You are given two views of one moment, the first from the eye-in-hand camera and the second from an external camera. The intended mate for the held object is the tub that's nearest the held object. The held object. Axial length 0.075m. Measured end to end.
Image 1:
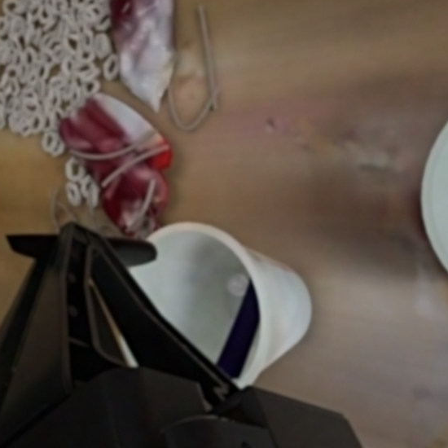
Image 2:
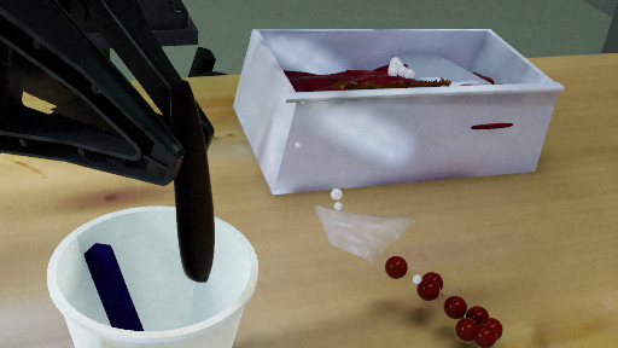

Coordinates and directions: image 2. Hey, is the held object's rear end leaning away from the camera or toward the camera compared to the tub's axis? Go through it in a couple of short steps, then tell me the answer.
Leading end at (200, 279)
50 mm back along its center line: (189, 153)
If it were straight, that would be at (204, 149)
The difference has a component of 3.4 px toward the camera
At about 1.71 px/mm, that's 3.4 / 1.71 = 2.0 mm
Its rear end leans asin(2.0 / 50) = 2° that way, so its leading end points away from the camera
Final answer: toward

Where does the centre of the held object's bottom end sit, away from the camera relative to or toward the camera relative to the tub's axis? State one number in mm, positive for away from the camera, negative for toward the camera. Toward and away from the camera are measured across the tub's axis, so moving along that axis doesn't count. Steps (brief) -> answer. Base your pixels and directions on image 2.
Image 2: leading end at (200, 279), tub at (155, 264)
Image 1: leading end at (152, 254), tub at (184, 314)
Let g be the gap along the axis, d the offset away from image 2's camera, and s the offset to the right in image 2
s ≈ 15.3 mm
In image 2 it looks -5.3 mm out along the axis: 0.78 g + 0.63 d - 0.02 s = -5.3
In image 1 it looks -24.7 mm across the axis (down is positive): 0.9 d - 0.44 s = -24.7
Solving: g = 9.7 mm, d = -20.0 mm
Final answer: -20.0
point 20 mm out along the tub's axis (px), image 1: (152, 317)
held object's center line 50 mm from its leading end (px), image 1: (67, 249)
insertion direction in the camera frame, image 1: [0.65, 0.08, 0.75]
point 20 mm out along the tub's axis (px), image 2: (155, 219)
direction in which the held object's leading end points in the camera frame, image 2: [-0.02, 0.82, 0.57]
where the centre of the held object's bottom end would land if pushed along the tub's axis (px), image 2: (199, 301)
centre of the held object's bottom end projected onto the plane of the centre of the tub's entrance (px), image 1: (167, 255)

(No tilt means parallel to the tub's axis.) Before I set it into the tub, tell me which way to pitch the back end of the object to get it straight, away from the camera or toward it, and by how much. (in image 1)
Away from the camera by 6°

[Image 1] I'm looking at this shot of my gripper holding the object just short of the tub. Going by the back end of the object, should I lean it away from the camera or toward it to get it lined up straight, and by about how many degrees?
Away from the camera, 6°

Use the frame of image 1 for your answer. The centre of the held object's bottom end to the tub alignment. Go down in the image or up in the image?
down
